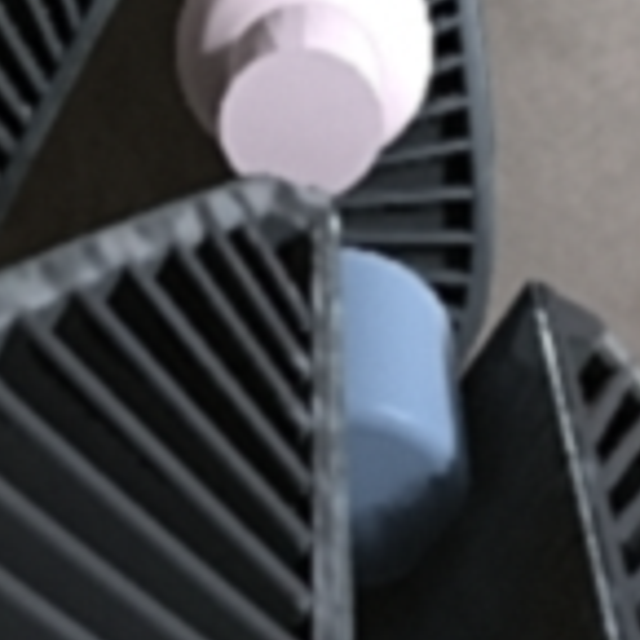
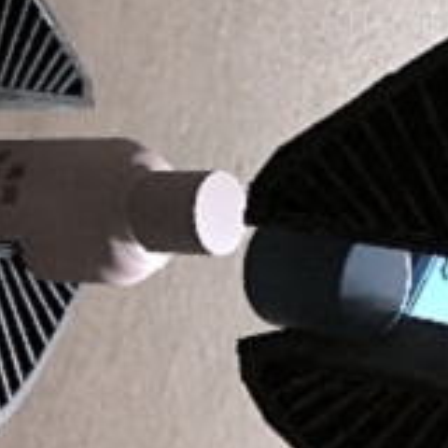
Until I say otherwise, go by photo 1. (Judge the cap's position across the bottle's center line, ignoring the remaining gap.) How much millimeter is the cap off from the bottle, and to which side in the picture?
2.3 mm to the right
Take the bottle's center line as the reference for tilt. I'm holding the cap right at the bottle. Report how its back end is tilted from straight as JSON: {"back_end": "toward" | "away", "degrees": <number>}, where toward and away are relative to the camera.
{"back_end": "away", "degrees": 10}
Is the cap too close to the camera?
No.
